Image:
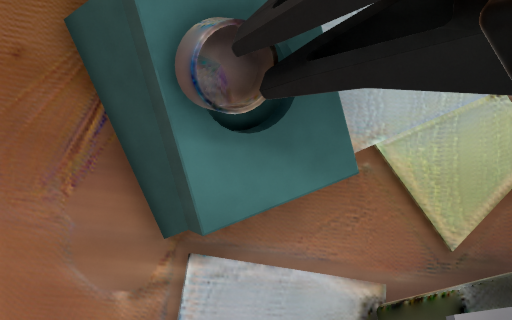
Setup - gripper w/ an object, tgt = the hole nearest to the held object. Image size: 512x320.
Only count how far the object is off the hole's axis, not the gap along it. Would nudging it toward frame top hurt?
Yes

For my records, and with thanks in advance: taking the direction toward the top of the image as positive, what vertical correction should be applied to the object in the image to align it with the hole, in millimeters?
-3.0 mm

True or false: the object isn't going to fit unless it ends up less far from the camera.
False

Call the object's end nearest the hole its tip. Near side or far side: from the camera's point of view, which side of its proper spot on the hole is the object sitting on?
Near side
